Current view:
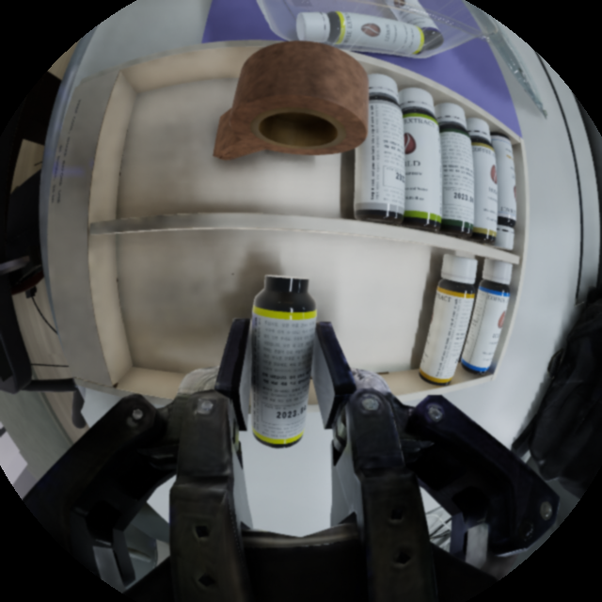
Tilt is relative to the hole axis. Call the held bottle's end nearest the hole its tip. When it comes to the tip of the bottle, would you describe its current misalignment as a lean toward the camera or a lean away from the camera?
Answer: Away
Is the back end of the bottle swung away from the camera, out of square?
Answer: No
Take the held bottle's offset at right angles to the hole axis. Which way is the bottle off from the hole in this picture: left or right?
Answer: right
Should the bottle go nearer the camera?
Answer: Yes
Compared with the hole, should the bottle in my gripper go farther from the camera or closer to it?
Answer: It should go closer to the camera.
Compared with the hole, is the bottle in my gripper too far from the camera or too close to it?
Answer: It's too far from the camera.
